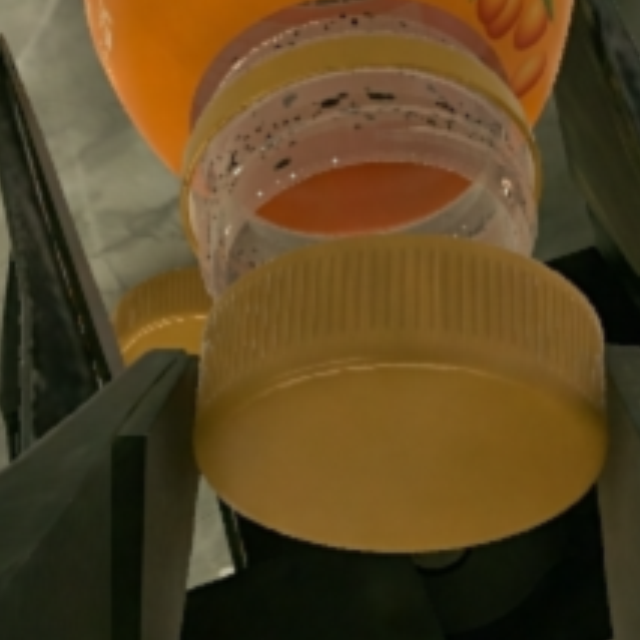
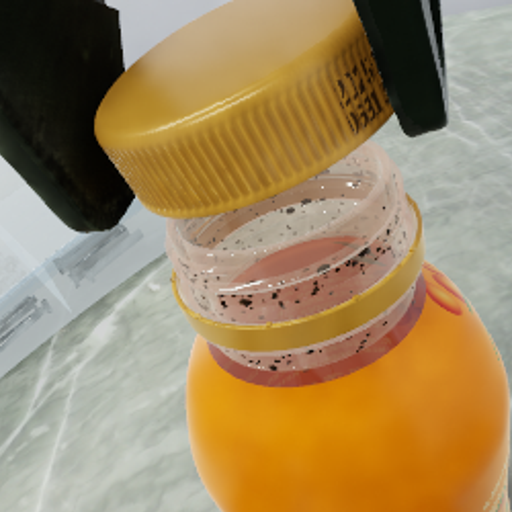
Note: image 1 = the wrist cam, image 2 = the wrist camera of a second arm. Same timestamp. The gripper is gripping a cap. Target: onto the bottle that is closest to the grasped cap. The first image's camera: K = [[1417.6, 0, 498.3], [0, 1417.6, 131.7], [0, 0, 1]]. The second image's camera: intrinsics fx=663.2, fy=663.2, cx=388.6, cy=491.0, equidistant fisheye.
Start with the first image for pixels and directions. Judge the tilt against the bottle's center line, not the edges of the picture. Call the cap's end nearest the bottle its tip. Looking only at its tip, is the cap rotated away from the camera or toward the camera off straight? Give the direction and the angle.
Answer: Toward the camera, 6°

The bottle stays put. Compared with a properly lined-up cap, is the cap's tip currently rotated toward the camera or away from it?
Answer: The tip is rotated 6° toward the camera.

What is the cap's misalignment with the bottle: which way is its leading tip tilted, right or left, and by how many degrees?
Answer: Right, 8 degrees
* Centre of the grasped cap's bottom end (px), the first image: (404, 352)
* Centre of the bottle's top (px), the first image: (374, 269)
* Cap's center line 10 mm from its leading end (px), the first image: (402, 440)
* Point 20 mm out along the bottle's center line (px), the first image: (396, 421)
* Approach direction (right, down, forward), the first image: [-0.17, -0.66, 0.73]
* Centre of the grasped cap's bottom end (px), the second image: (265, 118)
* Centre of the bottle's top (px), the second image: (275, 184)
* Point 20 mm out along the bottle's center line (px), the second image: (236, 63)
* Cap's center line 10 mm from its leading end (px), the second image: (234, 60)
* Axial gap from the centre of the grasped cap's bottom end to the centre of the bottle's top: 11.2 mm
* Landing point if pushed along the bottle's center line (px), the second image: (286, 184)
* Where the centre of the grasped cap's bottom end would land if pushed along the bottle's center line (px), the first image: (391, 271)

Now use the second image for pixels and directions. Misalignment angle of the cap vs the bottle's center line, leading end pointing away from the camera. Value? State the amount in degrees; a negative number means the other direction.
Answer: 4

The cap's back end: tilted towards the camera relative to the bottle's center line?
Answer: Yes

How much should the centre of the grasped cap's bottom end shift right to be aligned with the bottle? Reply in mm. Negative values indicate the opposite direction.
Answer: -1.5

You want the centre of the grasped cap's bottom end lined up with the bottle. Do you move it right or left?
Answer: Left
